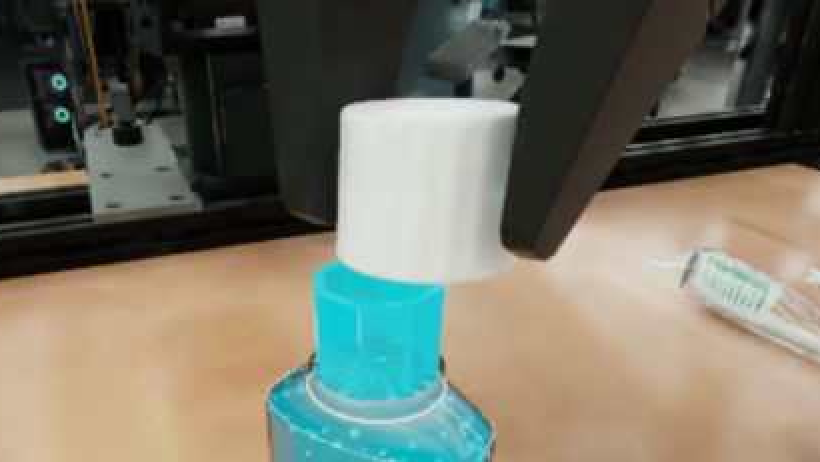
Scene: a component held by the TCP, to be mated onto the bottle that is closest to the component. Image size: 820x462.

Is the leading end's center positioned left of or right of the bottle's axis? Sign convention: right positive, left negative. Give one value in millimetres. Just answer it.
6.2

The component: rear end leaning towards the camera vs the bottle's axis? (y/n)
no

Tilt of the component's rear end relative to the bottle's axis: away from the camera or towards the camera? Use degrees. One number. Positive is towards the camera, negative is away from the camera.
-5.1

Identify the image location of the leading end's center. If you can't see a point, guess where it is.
[424, 254]

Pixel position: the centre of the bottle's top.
[377, 279]

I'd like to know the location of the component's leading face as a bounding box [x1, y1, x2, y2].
[336, 230, 516, 284]

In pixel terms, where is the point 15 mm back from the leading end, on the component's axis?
[431, 134]

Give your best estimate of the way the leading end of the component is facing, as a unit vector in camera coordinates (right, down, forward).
[0.01, 0.90, 0.43]

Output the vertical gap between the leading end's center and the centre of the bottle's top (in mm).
3.7 mm
